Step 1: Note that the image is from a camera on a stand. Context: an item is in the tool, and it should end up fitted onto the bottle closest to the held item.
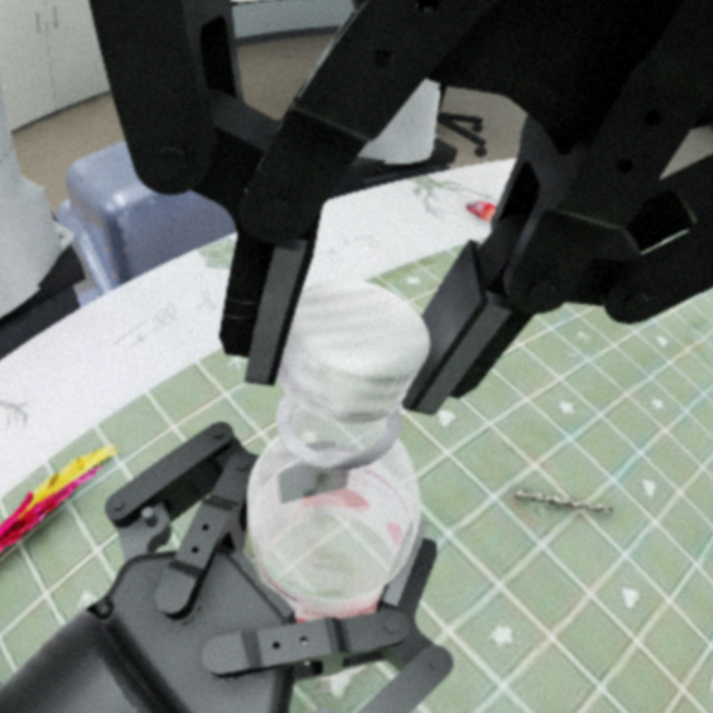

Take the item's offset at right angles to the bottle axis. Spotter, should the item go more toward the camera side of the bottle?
No
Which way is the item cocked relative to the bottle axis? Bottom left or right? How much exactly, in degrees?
12° left
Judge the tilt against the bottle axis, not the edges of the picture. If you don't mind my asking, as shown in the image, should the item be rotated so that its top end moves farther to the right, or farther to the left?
Its top end should move 12° farther to the left.
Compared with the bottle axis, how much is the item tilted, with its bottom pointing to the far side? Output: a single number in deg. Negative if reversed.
-1
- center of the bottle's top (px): (339, 415)
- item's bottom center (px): (342, 371)
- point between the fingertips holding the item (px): (349, 351)
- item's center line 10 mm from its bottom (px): (354, 341)
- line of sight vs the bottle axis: 39°
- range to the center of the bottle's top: 14.6 cm
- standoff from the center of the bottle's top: 19.8 mm
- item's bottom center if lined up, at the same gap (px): (343, 362)
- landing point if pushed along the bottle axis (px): (337, 424)
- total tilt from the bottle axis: 12°
